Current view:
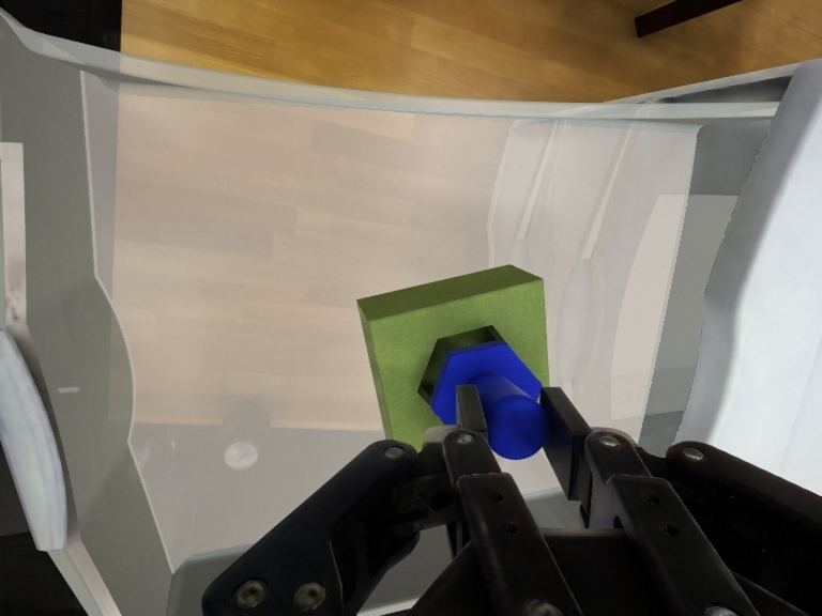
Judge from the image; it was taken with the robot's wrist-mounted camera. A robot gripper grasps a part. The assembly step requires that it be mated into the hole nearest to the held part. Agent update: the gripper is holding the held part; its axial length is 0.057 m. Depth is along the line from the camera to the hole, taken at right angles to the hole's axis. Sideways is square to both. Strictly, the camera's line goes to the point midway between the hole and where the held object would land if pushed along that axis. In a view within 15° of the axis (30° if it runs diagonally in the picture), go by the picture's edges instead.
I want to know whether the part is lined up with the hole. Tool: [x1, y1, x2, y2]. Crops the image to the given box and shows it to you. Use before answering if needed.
[360, 310, 660, 610]
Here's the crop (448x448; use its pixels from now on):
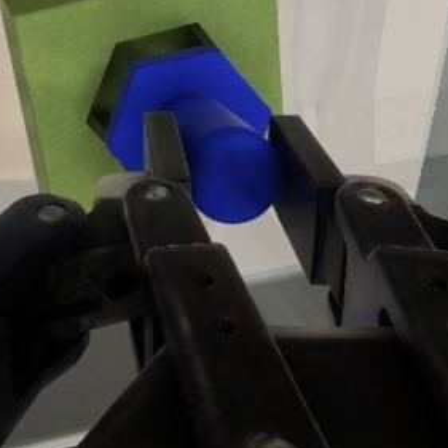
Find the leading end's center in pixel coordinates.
[181, 120]
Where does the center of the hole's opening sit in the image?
[165, 100]
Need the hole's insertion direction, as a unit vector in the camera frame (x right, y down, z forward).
[-0.26, -0.29, 0.92]
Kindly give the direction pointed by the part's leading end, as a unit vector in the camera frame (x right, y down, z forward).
[-0.06, -0.05, 1.00]
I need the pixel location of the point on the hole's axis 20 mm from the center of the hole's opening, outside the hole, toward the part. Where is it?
[191, 130]
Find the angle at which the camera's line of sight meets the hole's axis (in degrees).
35
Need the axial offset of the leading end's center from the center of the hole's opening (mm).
9
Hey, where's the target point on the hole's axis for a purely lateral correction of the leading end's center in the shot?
[176, 112]
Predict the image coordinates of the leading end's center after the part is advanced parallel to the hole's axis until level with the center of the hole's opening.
[170, 108]
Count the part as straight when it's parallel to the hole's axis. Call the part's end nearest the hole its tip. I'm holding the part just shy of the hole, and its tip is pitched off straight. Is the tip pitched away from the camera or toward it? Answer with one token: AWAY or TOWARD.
AWAY
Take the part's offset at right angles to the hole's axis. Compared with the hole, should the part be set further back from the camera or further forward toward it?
Further forward
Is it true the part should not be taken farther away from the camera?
Yes
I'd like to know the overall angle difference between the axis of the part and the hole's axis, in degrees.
19
